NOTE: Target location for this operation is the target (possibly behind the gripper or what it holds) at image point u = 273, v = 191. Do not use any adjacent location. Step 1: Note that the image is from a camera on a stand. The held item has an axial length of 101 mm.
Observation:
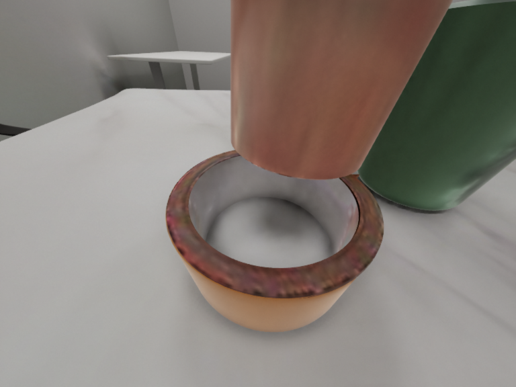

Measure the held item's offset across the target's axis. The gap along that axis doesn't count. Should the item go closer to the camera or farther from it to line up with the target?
Farther

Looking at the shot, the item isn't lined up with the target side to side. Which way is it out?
Right

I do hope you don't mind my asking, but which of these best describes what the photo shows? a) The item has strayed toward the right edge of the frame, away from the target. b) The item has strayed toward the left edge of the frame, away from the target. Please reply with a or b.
a

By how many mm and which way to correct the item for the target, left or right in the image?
6 mm left

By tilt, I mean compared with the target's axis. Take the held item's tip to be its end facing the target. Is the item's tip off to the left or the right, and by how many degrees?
The left, 4°

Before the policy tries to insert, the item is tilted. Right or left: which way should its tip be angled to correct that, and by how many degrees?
Right, 4 degrees

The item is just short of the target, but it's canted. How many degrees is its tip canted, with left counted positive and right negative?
+4°
